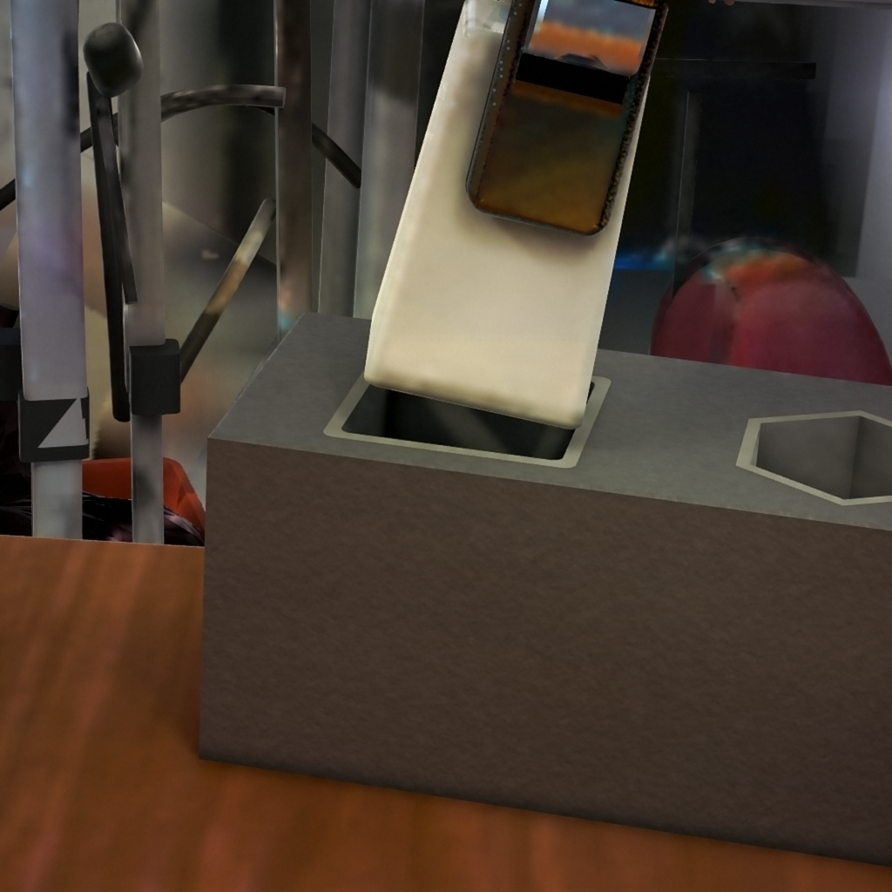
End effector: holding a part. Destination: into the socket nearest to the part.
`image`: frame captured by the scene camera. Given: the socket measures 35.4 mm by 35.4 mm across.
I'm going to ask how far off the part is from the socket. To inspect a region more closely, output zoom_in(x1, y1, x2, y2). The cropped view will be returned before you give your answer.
zoom_in(170, 100, 680, 610)
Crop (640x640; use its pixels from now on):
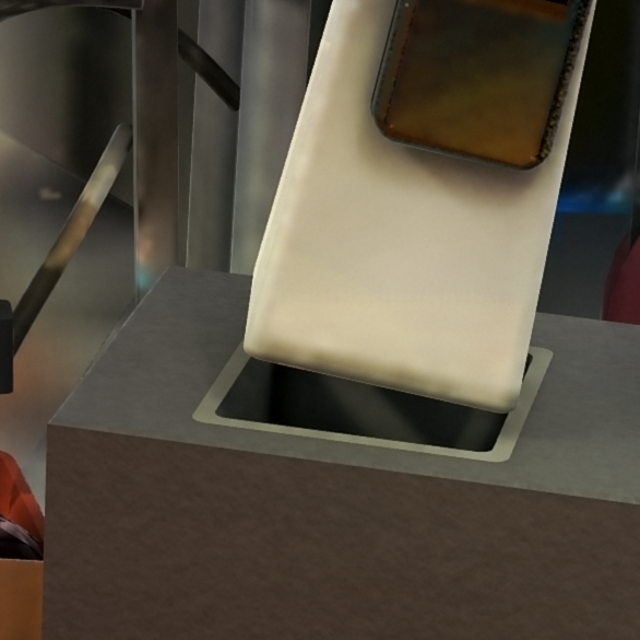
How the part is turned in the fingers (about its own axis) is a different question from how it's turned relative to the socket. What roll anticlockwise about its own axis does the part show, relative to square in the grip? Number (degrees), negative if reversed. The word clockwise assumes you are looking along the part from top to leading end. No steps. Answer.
-0.9
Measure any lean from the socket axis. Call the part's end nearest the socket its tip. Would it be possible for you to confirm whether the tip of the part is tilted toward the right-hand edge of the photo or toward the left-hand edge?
It is tilted toward the left-hand edge.
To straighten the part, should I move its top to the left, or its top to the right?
Top to the left
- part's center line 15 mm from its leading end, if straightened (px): [386, 234]
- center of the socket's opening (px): [378, 383]
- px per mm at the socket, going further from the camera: 2.9
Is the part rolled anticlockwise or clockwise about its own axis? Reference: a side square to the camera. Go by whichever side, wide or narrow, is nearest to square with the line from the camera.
anticlockwise
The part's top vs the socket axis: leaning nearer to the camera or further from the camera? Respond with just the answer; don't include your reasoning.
further
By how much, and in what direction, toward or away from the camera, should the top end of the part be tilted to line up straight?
3.3° toward the camera
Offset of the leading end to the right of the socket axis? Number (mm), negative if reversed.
0
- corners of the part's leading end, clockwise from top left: [252, 275], [507, 332], [515, 419], [240, 358]
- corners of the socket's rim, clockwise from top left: [274, 319], [535, 353], [491, 453], [212, 416]
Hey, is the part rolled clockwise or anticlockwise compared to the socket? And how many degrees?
10.3 degrees anticlockwise
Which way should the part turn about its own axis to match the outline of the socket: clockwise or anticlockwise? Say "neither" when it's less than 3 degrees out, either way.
clockwise
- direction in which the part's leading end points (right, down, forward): [-0.22, 0.92, 0.33]
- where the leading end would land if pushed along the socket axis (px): [376, 382]
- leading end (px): [379, 345]
